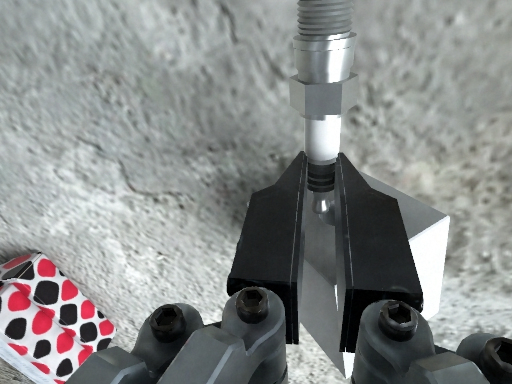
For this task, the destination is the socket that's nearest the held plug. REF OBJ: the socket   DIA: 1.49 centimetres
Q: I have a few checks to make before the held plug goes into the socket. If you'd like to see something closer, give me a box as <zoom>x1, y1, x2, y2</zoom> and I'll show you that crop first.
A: <zoom>200, 70, 420, 290</zoom>
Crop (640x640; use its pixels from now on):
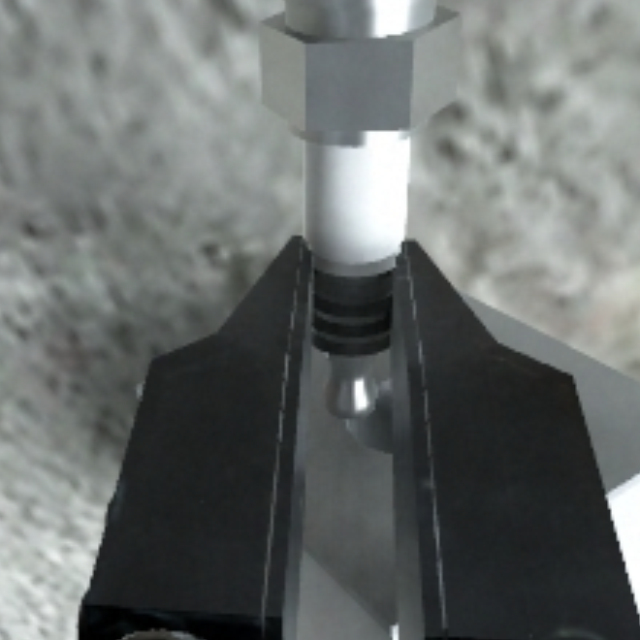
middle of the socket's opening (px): [408, 413]
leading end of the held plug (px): [349, 405]
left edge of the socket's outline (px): [345, 420]
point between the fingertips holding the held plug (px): [352, 250]
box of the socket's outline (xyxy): [345, 376, 474, 454]
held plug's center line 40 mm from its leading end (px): [357, 60]
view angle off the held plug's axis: 55°
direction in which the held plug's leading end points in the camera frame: [0.08, 0.84, 0.53]
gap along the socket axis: 4.4 mm
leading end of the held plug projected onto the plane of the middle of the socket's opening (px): [353, 434]
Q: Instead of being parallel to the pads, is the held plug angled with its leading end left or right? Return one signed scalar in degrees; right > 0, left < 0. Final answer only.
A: 1
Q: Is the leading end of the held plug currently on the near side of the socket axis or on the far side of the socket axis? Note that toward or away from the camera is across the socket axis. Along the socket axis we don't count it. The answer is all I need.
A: near side
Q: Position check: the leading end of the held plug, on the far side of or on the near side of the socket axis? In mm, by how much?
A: near side, 3.0 mm
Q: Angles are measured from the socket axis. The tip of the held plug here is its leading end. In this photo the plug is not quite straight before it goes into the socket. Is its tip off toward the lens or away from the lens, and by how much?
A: Toward the lens, 2°
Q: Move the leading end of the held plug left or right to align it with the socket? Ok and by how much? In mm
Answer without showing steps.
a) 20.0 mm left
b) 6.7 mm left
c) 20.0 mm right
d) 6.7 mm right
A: d
